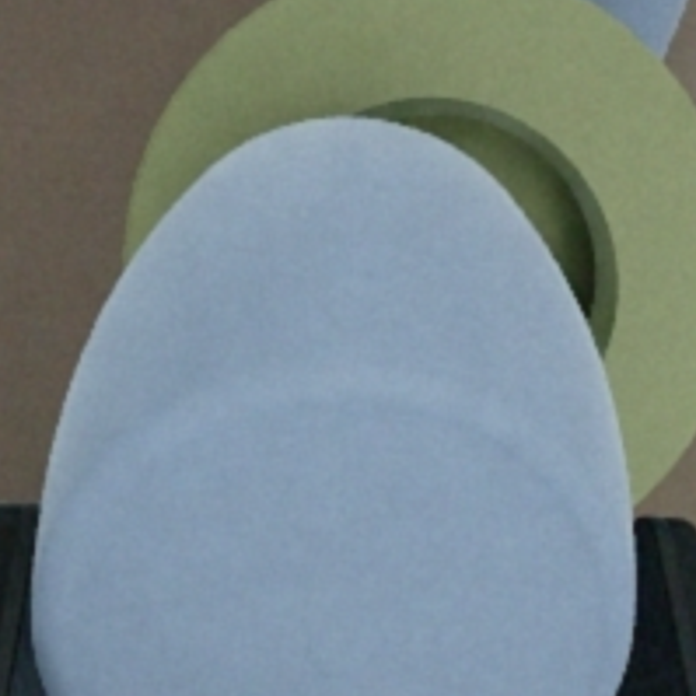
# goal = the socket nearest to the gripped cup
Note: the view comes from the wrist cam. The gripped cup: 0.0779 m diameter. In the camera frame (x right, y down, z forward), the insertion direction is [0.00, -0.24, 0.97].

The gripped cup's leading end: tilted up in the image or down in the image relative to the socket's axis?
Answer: Up
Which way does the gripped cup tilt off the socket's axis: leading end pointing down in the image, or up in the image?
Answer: Up
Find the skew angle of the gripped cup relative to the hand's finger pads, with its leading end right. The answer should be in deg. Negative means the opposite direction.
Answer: +5
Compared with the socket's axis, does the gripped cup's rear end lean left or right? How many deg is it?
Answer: Right, 6 deg
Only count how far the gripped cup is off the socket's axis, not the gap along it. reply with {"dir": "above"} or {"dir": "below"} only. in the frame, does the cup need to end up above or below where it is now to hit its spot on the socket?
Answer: {"dir": "above"}
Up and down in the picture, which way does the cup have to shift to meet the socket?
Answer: Up
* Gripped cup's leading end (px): (354, 328)
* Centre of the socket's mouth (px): (432, 294)
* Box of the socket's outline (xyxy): [247, 97, 618, 472]
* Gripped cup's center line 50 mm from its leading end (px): (351, 422)
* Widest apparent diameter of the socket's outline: 376 px
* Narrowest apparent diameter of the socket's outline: 369 px
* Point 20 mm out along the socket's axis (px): (428, 304)
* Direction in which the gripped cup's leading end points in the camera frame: [-0.11, -0.38, 0.92]
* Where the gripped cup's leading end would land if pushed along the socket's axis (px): (364, 317)
